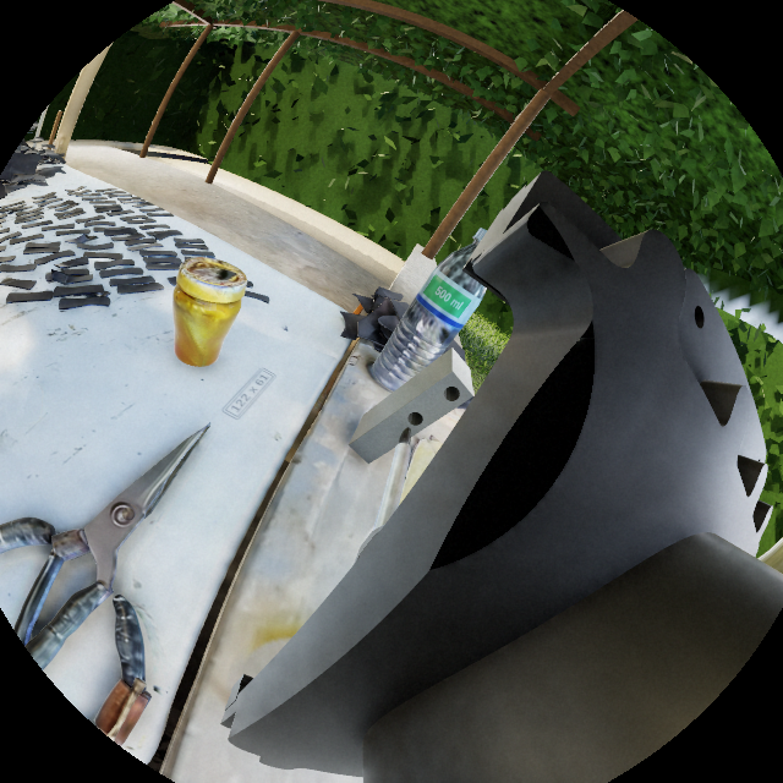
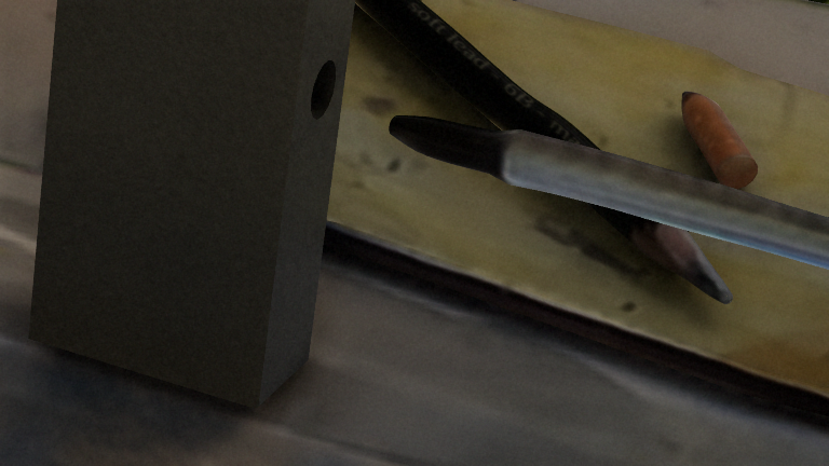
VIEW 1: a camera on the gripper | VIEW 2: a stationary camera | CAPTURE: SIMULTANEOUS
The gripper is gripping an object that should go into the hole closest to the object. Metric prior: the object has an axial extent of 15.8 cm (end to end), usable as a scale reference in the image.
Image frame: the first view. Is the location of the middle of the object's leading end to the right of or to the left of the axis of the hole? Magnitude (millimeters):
3.2 mm left
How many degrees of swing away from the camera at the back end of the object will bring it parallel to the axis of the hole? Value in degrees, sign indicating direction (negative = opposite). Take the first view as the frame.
1
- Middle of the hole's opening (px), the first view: (415, 418)
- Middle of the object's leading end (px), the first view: (408, 429)
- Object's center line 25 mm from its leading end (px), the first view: (402, 451)
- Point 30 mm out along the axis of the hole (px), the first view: (409, 443)
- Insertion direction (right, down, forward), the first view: [0.18, -0.45, 0.88]
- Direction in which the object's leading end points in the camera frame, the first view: [0.18, -0.44, 0.88]
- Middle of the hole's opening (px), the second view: (323, 90)
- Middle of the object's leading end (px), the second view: (391, 124)
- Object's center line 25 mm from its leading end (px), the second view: (521, 160)
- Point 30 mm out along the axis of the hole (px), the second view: (476, 132)
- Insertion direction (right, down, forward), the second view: [-0.92, -0.26, 0.29]
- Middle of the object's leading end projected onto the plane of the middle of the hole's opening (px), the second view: (316, 104)
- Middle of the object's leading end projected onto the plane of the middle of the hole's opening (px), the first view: (410, 417)
